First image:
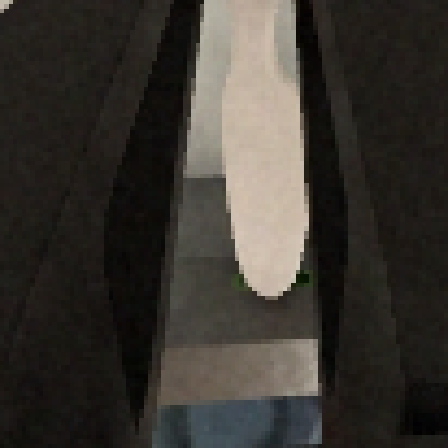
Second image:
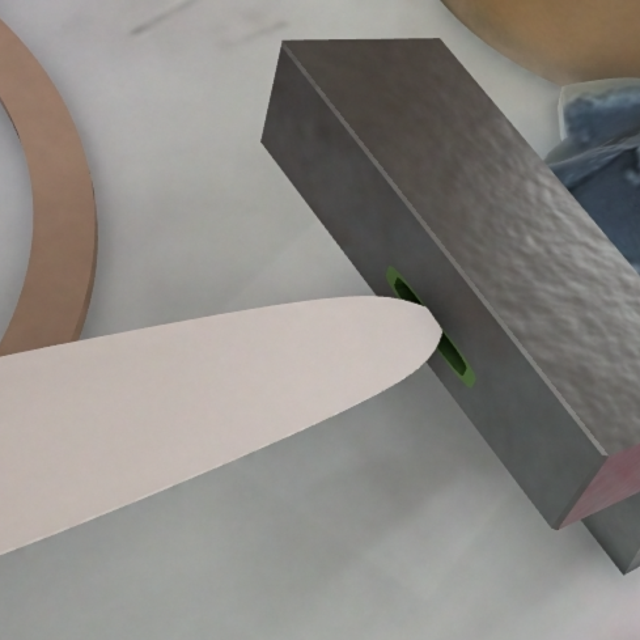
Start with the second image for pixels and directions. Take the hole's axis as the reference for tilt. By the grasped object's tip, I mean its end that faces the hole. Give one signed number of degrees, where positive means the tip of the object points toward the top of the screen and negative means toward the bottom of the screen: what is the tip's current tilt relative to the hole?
2
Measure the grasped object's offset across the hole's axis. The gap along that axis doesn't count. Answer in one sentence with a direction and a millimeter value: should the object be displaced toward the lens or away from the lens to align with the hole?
It should be displaced 4 mm away from the lens.
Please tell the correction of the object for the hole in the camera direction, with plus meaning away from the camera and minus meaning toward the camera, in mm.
+4 mm
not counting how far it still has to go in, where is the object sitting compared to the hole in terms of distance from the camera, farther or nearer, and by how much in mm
nearer, 4 mm
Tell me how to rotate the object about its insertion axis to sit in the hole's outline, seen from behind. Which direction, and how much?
Counterclockwise, 8 degrees
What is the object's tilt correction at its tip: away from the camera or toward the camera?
The tip needs 2° toward the camera.
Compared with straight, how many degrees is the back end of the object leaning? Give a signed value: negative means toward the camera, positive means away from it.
-2°
